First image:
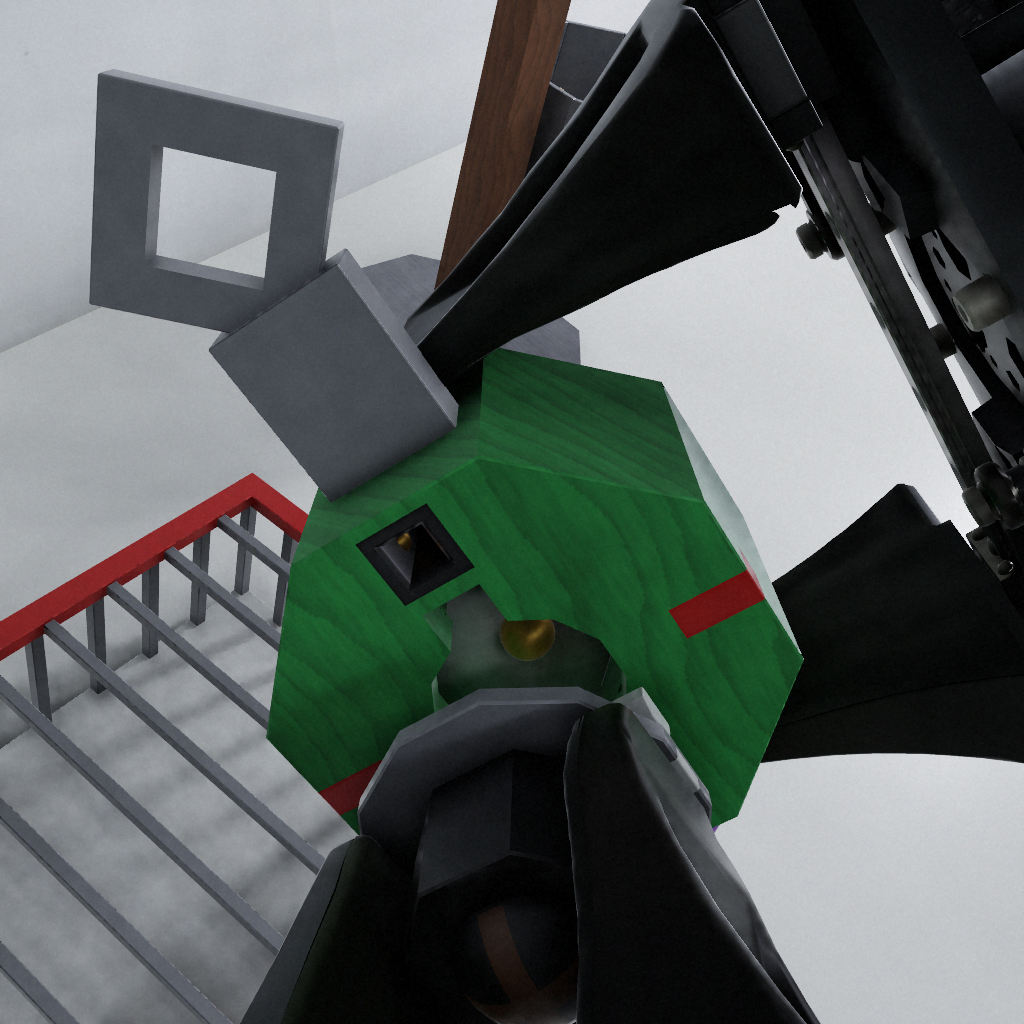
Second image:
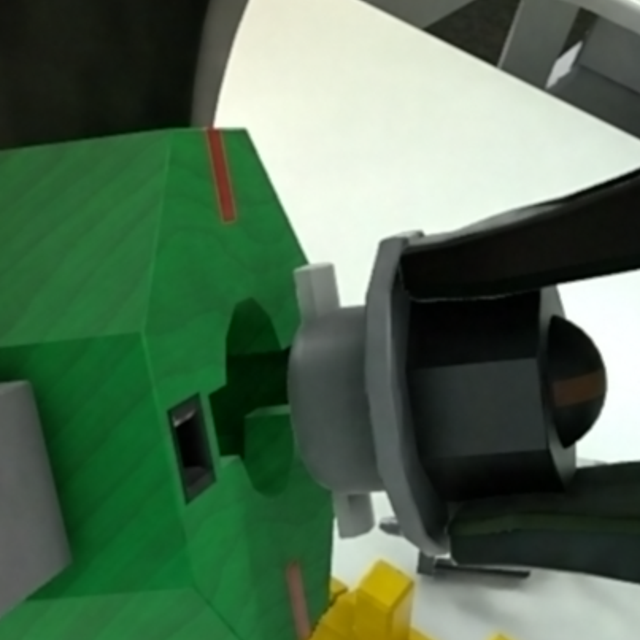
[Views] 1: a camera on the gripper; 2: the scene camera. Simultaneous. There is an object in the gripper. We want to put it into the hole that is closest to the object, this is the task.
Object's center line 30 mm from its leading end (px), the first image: (534, 943)
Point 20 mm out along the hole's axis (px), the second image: (415, 383)
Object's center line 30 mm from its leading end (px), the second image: (544, 383)
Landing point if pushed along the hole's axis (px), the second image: (274, 408)
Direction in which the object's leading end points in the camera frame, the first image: [0.03, -0.42, 0.91]
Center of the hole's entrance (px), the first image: (529, 699)
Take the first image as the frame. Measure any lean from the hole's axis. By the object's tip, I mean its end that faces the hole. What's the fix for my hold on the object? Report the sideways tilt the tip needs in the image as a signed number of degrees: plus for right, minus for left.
-2°
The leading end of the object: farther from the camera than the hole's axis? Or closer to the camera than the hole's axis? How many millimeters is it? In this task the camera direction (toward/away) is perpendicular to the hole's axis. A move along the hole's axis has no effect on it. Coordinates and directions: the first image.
Farther, 5.2 mm
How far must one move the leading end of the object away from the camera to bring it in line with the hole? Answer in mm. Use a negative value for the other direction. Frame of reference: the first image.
-5.2
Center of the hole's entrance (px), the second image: (260, 399)
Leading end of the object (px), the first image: (535, 760)
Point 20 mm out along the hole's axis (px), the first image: (533, 808)
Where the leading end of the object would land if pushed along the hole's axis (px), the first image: (534, 730)
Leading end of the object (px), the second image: (317, 404)
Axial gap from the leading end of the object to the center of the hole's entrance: 5.8 mm
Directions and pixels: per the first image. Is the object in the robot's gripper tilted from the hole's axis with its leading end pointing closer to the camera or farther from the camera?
Farther
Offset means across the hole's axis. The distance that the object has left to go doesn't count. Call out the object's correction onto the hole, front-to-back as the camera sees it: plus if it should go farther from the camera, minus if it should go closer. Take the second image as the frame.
-5.0 mm
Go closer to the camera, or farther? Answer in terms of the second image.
Closer.
